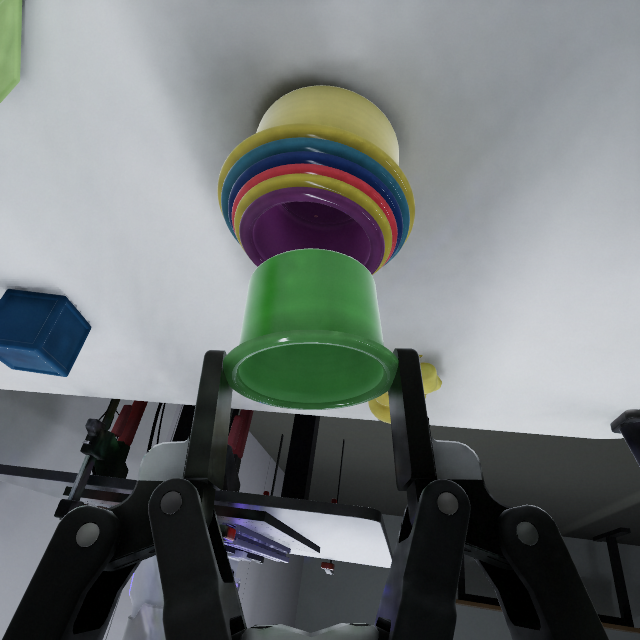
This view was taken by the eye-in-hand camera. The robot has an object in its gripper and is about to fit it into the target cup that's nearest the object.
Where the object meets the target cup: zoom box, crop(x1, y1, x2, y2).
crop(180, 90, 520, 430)
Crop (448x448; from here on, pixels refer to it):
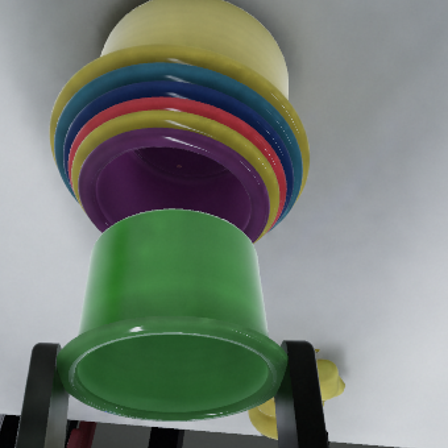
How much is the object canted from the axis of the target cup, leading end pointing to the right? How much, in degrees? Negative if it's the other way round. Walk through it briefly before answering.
Leading end at (174, 257)
30 mm back along its center line: (173, 357)
If it were straight, that would be at (155, 356)
The difference has a component of 17.2 px to the right
At about 4.11 px/mm, that's 17.2 / 4.11 = 4.2 mm
Its back end leans asin(4.2 / 30) = 8° that way, so its leading end points to the left
=> -8
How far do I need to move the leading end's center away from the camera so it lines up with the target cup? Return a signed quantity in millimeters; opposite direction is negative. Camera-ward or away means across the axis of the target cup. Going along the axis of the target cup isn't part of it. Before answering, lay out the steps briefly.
Leading end at (174, 257), target cup at (172, 209)
Gap along the axis ≈ 24.5 mm
Pushed straight in, it lands at (186, 191)
Its miss has a component of 20.6 px nearer to the camera
Scale that way ≈ 2.25 px/mm
Offset = 20.6 / 2.25 = 9.2 mm
=> 9.2
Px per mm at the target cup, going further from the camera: 2.1
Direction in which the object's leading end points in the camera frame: [0.00, -0.85, 0.53]
